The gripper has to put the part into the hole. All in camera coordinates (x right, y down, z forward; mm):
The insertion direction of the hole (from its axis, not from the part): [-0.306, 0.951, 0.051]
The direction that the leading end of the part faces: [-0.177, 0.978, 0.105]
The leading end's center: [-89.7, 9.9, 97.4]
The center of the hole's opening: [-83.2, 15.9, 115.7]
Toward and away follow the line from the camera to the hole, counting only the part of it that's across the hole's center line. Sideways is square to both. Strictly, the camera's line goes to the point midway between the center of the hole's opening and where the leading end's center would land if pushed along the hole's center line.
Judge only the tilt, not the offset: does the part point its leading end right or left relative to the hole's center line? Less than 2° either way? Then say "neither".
right

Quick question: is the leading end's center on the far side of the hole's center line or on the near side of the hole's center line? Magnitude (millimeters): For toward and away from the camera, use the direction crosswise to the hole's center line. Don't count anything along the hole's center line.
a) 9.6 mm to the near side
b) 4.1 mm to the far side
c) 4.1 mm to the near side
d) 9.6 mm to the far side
a

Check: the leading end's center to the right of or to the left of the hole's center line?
left
